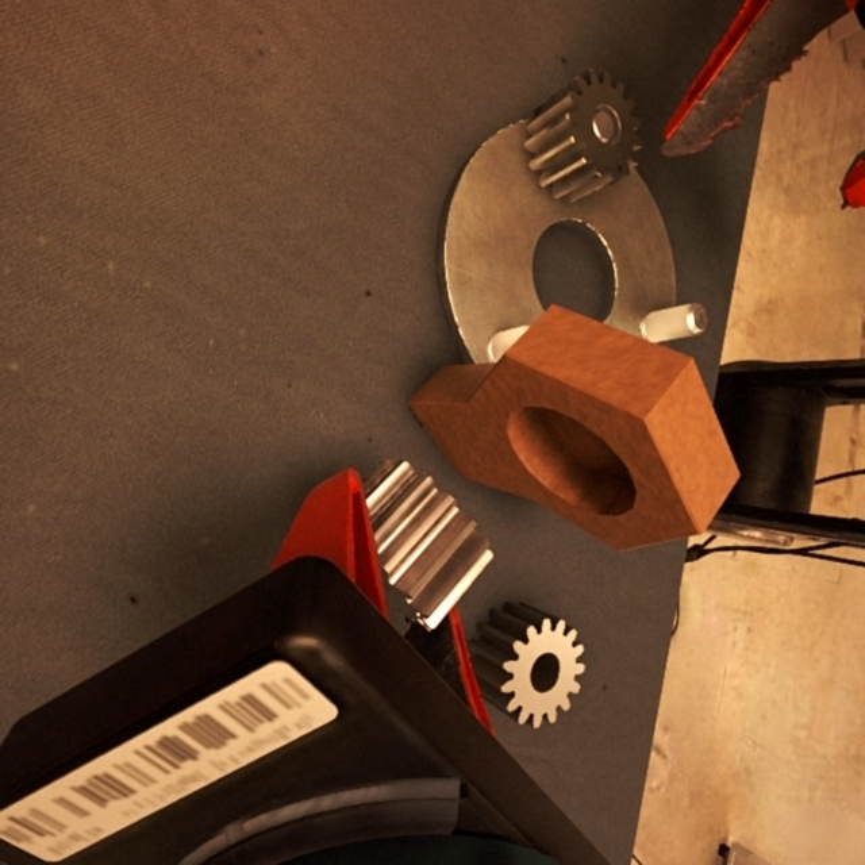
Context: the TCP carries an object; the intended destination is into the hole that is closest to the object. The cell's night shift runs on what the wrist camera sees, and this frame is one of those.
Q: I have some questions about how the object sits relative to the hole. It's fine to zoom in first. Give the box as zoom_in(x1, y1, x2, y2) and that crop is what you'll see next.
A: zoom_in(250, 290, 670, 710)
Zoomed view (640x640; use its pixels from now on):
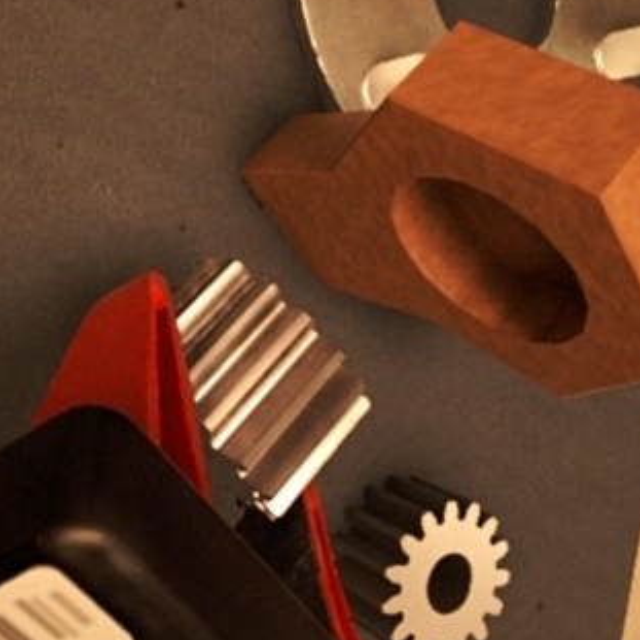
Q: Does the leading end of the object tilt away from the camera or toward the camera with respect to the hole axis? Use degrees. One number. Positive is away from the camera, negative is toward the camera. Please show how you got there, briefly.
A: If it were straight, the object would be seen about 74° from end-on
It's seen about 74° from end-on
Its tail end leans 74 - 74 = 0°
Answer: 0
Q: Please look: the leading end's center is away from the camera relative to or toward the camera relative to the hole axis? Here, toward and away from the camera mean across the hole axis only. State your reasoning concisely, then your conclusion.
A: Leading end at (281, 334), hole at (483, 263)
Gap along the axis ≈ 34.5 mm
Pushed straight in, it lands at (391, 214)
Its miss has a component of 21.8 px away from the camera
Scale that way ≈ 2.39 px/mm
Offset = 21.8 / 2.39 = 9.1 mm
Answer: away
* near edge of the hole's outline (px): (529, 220)
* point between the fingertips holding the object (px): (216, 379)
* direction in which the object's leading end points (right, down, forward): [0.65, -0.66, 0.37]
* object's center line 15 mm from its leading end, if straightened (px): (228, 393)
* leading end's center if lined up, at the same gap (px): (372, 397)
